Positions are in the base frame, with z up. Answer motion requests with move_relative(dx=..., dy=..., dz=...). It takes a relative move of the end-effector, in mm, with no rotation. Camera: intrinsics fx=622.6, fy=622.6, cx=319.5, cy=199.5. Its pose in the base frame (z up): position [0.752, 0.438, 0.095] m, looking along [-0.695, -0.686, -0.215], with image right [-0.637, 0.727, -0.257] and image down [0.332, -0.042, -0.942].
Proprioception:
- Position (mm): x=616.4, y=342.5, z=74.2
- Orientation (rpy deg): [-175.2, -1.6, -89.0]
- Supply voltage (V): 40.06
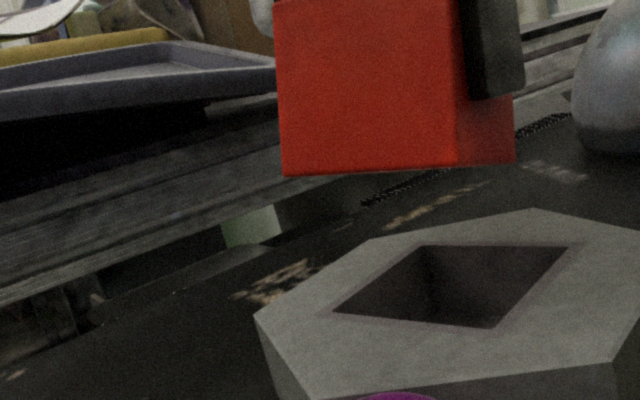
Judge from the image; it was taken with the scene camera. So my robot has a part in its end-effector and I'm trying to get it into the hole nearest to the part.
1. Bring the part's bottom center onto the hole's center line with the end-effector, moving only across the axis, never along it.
move_relative(dx=-4.3, dy=3.5, dz=0.0)

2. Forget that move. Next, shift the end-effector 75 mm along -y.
move_relative(dx=0.0, dy=-75.0, dz=0.0)
